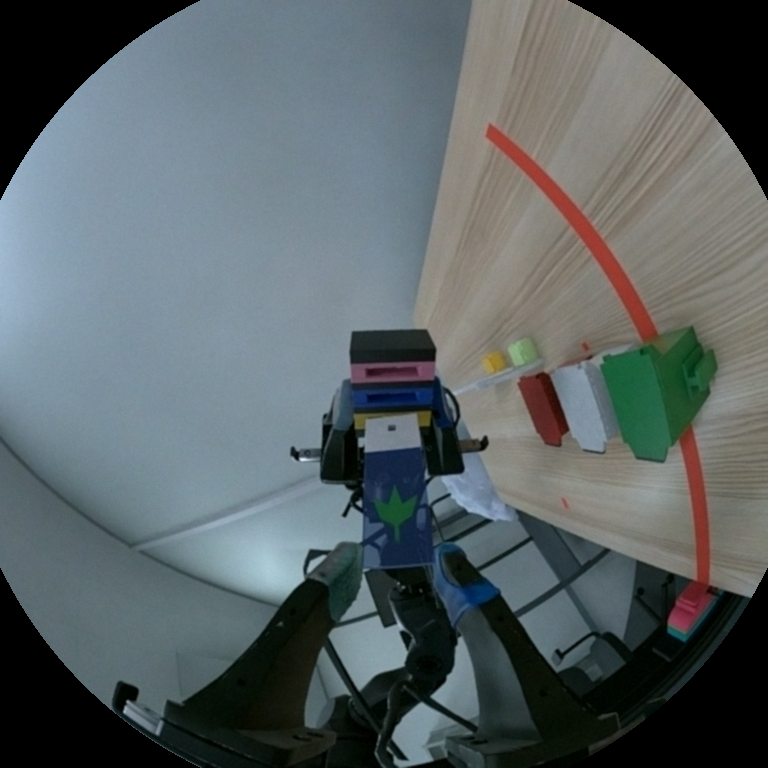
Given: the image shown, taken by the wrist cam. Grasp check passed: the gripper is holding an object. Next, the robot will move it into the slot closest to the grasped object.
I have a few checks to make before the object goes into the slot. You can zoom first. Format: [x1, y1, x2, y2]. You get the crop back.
[270, 300, 580, 610]
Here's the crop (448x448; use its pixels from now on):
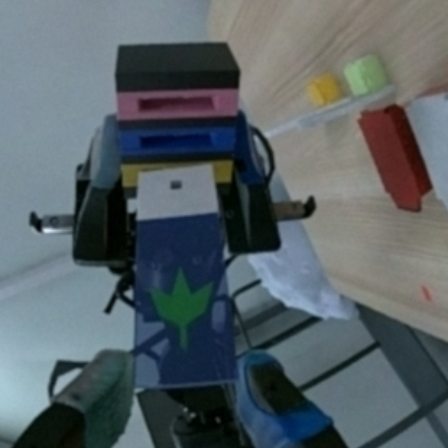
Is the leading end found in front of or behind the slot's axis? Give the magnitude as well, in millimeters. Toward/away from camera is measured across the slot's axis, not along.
Behind, 2.6 mm
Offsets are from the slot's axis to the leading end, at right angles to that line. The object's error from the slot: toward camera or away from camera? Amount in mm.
Away from camera, 2.6 mm.
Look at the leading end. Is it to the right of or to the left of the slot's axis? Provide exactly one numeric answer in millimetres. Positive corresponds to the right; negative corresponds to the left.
-2.1
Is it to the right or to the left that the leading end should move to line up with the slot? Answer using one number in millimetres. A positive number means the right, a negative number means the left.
2.1
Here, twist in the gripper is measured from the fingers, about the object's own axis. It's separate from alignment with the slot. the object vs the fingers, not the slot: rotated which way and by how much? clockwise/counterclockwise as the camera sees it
counterclockwise, 6°
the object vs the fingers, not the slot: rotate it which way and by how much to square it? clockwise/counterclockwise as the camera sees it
clockwise, 6°
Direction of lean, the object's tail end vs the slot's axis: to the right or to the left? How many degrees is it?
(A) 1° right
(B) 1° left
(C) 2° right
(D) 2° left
D
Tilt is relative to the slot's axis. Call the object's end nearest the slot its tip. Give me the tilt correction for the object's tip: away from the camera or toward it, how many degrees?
Away from the camera, 5°
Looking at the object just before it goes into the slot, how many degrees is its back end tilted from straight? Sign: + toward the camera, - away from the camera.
-5°
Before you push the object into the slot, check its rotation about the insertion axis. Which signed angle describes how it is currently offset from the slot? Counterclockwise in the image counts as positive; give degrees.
+8°
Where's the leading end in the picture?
(175, 171)
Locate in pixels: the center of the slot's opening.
(178, 140)
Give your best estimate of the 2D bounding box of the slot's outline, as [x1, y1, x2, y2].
[142, 134, 214, 147]
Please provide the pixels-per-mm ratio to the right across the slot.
2.7
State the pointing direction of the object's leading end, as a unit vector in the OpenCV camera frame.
[-0.02, -0.61, 0.79]
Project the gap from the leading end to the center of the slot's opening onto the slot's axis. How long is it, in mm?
14.5 mm
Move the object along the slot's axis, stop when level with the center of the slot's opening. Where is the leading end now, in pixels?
(173, 147)
